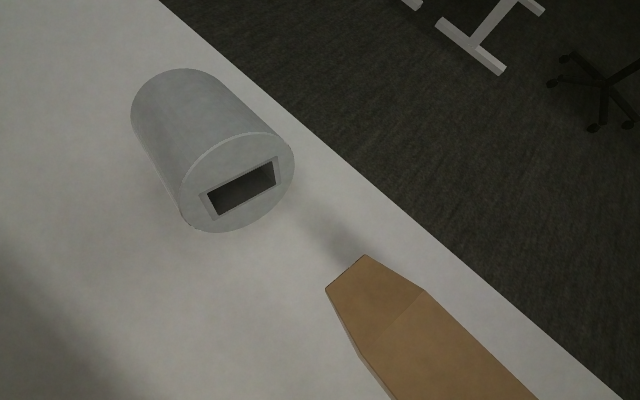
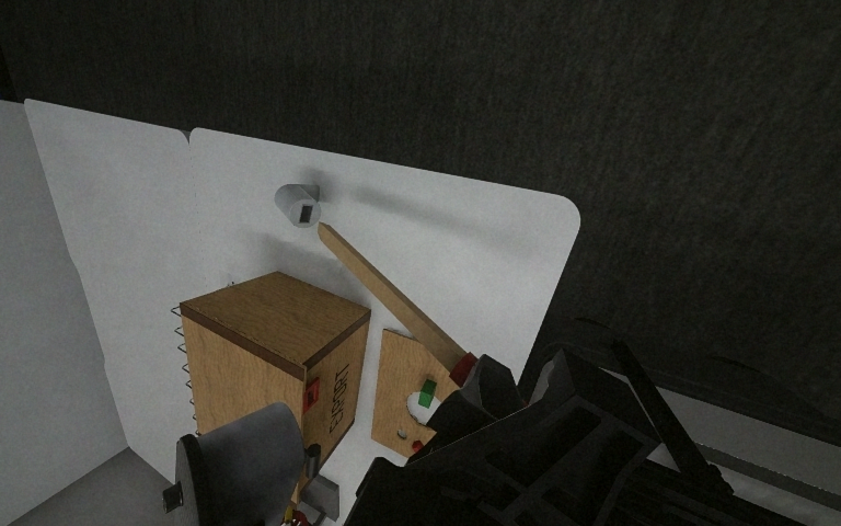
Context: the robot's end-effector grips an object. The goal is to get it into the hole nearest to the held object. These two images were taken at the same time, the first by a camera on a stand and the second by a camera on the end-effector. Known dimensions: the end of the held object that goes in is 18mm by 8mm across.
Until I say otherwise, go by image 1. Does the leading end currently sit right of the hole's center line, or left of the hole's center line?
right
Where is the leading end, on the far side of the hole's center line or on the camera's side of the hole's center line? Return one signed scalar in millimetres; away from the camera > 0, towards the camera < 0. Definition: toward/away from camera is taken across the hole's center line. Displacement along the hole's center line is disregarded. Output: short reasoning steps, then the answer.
Image 1: leading end at (345, 271), hole at (245, 188)
Image 2: leading end at (318, 226), hole at (306, 214)
Let g be the gap along the axis, d the offset away from image 1's camera, and s the offset to the right in image 1
s ≈ 5.8 mm
In image 1 it looks 28.4 mm out along the axis: 0.76 g + 0.64 d - 0.03 s = 28.4
In image 2 it looks 0.3 mm across the axis (right is positive): 0.83 d + 0.56 s = 0.3
Solving: g = 40.6 mm, d = -3.6 mm
Answer: -3.6
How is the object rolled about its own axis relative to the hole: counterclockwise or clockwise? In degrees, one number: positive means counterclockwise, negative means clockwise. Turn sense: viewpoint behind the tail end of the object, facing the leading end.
5
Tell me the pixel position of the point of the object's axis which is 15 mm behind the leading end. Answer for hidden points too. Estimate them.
(395, 327)
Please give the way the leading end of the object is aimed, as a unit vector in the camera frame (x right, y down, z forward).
[-0.63, -0.63, 0.45]
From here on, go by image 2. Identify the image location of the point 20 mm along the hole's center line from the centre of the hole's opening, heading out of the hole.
(313, 222)
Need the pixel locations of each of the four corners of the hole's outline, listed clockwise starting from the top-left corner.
(303, 205), (312, 206), (308, 222), (299, 221)
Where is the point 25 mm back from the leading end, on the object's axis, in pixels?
(330, 238)
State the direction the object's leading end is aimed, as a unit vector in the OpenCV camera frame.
[-0.68, -0.54, 0.49]
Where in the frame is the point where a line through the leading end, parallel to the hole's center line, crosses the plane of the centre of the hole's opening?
(302, 210)
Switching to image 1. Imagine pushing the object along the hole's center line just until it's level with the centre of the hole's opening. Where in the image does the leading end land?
(255, 170)
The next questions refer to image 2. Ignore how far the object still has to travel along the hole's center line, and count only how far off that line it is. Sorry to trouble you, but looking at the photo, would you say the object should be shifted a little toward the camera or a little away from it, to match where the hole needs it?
away
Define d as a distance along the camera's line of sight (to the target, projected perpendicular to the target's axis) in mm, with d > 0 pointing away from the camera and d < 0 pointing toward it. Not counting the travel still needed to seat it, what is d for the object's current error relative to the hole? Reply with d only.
-6.9
